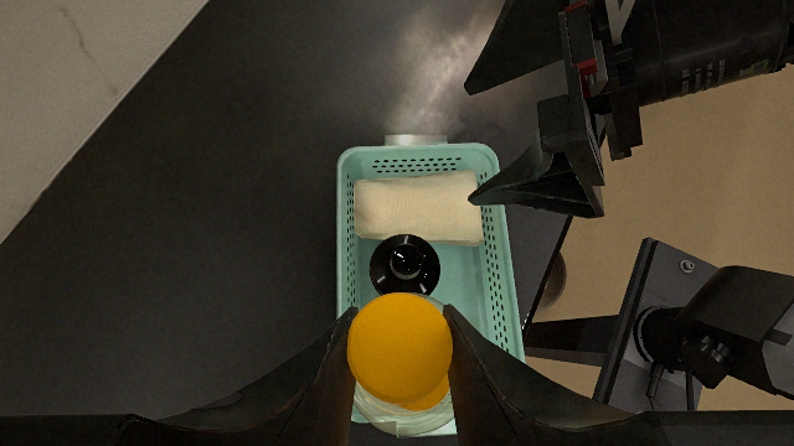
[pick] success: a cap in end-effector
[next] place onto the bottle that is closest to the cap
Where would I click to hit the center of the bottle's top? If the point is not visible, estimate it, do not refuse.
[417, 373]

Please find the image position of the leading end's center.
[400, 351]

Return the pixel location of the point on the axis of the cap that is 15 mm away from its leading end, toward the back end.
[399, 343]

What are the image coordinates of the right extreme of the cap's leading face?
[448, 350]

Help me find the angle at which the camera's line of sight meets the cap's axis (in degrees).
9°

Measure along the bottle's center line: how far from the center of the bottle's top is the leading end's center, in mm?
Unclear from nearly end-on: roughly 30 to 48 mm. A side view would help.

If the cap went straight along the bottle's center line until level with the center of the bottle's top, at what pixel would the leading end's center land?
[398, 348]

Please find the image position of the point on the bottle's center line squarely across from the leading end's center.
[424, 383]

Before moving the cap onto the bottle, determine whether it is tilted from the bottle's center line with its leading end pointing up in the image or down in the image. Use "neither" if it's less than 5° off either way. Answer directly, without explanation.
down

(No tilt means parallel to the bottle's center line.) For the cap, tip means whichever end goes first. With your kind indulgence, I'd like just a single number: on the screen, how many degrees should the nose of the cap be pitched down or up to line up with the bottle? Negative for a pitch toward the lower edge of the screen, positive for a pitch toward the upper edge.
+11°

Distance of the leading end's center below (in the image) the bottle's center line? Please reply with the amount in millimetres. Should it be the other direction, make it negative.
-10

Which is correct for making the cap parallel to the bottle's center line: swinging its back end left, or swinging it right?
right

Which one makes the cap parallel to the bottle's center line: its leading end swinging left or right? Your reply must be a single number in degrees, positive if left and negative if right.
+3

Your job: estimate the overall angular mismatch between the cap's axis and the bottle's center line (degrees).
12°
